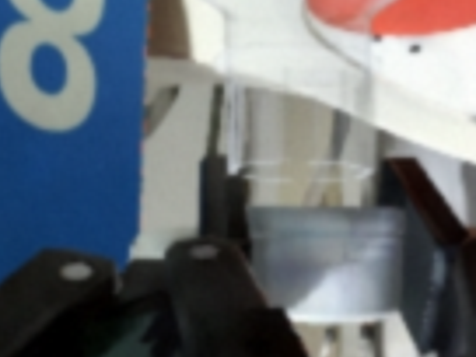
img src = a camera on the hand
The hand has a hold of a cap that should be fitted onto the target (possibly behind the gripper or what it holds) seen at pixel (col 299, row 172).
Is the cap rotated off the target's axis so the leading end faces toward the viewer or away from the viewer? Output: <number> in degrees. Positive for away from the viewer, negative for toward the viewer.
-4
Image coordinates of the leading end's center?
[319, 208]
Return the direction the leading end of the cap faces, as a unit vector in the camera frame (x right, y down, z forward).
[0.04, -0.98, 0.20]
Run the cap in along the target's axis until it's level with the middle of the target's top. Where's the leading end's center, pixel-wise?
[320, 178]
